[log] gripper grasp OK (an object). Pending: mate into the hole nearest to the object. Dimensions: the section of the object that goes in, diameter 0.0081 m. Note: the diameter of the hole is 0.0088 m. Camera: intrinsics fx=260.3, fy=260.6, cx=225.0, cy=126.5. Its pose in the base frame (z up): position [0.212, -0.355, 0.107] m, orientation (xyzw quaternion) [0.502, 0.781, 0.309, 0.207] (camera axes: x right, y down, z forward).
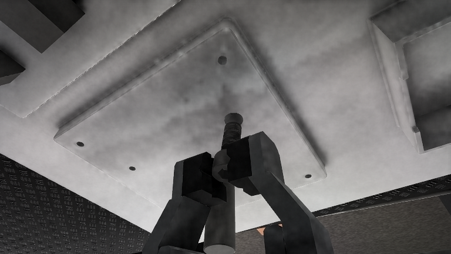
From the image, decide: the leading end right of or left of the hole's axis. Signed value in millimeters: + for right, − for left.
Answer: -0.2

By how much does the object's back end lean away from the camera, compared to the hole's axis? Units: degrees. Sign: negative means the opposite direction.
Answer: -2.6

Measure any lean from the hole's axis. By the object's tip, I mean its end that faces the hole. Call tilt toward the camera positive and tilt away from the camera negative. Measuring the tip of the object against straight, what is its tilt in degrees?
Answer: -2.6°

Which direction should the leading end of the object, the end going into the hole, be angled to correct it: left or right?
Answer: left

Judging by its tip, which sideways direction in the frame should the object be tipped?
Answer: Left

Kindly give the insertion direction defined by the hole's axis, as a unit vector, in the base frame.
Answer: [0.00, 0.00, -1.00]

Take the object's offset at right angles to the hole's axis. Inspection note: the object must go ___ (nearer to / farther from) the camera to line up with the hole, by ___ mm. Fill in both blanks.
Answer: Nearer to, 3.5 mm

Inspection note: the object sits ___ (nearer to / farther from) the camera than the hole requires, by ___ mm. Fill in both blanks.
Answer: Farther from, 3.5 mm

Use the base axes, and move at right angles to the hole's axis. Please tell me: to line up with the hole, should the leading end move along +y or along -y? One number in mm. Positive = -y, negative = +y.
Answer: 1.3
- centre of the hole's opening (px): (233, 120)
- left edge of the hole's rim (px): (224, 120)
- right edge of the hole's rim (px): (243, 120)
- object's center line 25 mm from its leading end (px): (228, 167)
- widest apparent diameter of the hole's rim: 19 px
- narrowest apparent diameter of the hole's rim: 14 px
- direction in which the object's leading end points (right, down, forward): [0.11, -0.65, 0.75]
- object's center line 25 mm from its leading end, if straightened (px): (233, 169)
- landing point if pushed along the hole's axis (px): (233, 125)
